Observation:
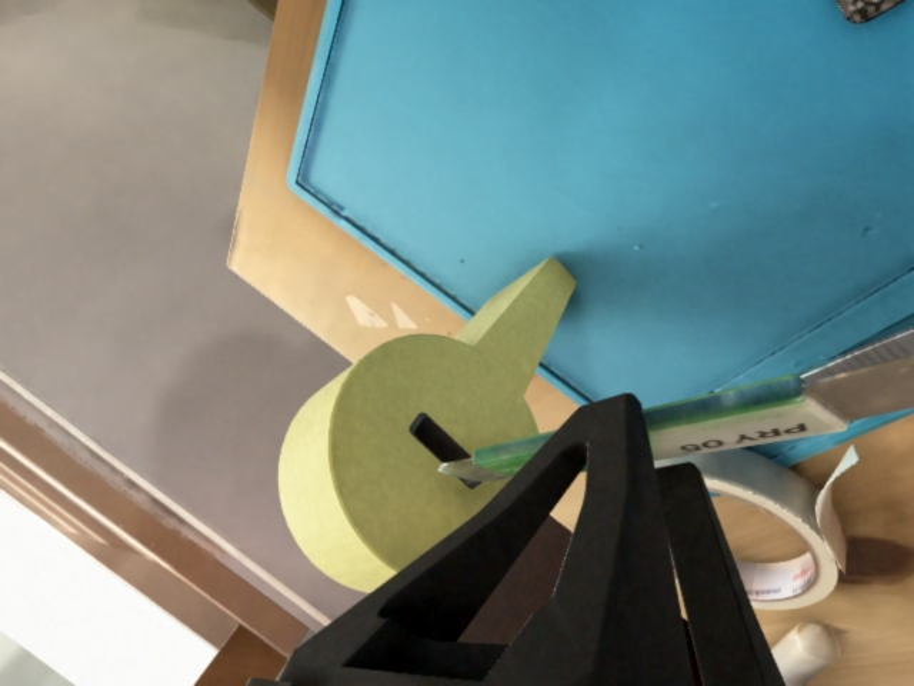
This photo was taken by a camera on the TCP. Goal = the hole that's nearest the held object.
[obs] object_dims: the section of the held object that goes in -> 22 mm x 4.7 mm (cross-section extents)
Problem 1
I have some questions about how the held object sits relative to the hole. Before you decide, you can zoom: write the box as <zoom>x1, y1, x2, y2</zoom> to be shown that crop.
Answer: <zoom>340, 400, 580, 640</zoom>
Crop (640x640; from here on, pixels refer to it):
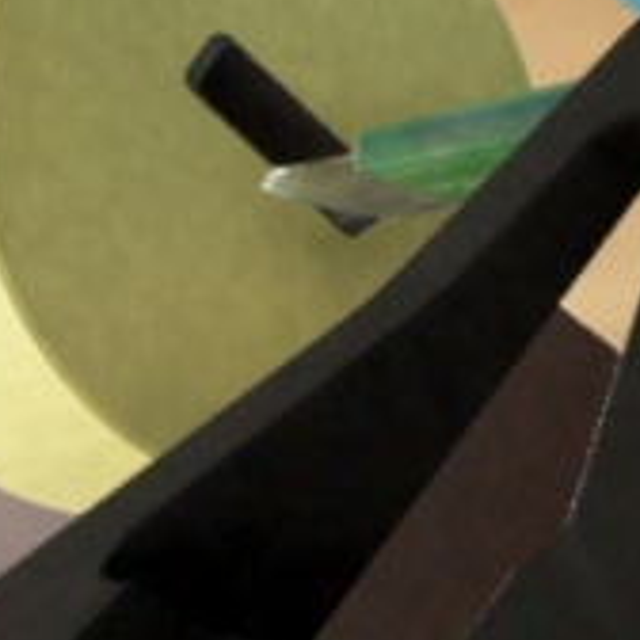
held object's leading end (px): [303, 201]
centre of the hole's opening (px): [290, 137]
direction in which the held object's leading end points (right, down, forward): [-0.66, 0.28, 0.70]
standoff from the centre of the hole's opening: 5.6 mm
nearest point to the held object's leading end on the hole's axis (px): [316, 126]
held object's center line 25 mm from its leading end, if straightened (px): [442, 153]
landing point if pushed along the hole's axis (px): [276, 210]
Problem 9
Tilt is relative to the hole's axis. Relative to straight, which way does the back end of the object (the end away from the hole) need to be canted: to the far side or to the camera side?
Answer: Camera side
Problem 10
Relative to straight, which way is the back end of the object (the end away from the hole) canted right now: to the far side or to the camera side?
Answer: Far side
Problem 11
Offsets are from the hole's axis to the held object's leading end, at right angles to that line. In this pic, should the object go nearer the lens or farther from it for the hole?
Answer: Farther
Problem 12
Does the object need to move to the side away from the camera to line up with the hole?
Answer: Yes
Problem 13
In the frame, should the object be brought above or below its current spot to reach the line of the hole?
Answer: Above
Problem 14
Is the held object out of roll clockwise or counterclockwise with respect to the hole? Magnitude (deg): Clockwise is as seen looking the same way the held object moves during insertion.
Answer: counterclockwise, 30°
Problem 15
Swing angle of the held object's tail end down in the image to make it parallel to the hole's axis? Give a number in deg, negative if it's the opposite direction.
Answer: -5
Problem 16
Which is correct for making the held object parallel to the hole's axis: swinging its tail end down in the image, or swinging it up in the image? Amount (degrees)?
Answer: up, 5°
